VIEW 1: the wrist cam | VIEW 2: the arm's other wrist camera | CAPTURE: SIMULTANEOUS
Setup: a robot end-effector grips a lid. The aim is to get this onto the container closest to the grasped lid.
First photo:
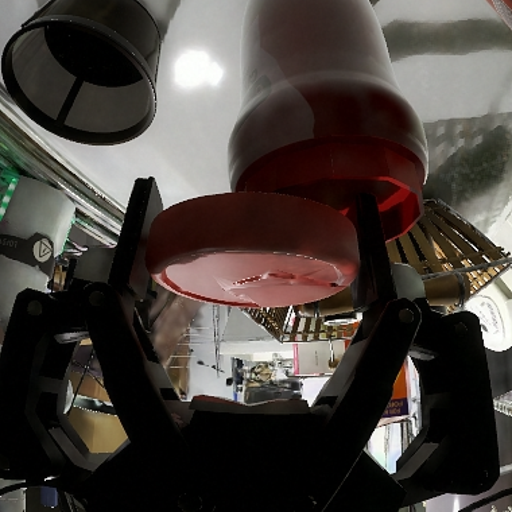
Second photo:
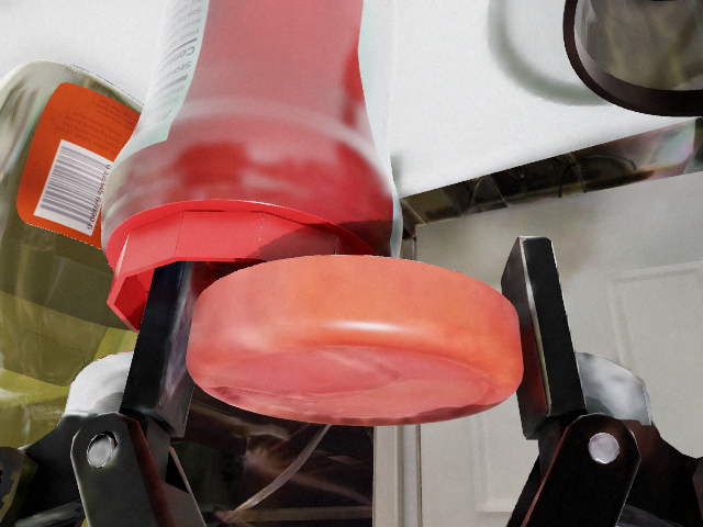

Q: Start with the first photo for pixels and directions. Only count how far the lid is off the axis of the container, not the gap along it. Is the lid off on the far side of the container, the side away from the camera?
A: Yes
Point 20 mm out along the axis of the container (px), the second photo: (232, 410)
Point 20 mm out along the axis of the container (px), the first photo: (339, 286)
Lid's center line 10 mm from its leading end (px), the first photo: (252, 273)
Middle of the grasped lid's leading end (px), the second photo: (355, 327)
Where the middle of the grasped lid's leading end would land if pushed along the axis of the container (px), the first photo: (253, 233)
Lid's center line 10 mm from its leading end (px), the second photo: (353, 374)
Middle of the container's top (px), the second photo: (244, 321)

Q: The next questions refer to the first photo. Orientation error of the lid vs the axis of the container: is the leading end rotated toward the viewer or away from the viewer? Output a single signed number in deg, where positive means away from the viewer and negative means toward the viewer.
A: 1
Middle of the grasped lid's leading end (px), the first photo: (252, 244)
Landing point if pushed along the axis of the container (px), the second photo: (356, 309)
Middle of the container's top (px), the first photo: (334, 225)
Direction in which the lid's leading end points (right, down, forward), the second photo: [0.04, -0.88, 0.46]
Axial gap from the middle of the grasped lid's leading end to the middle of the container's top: 4 mm
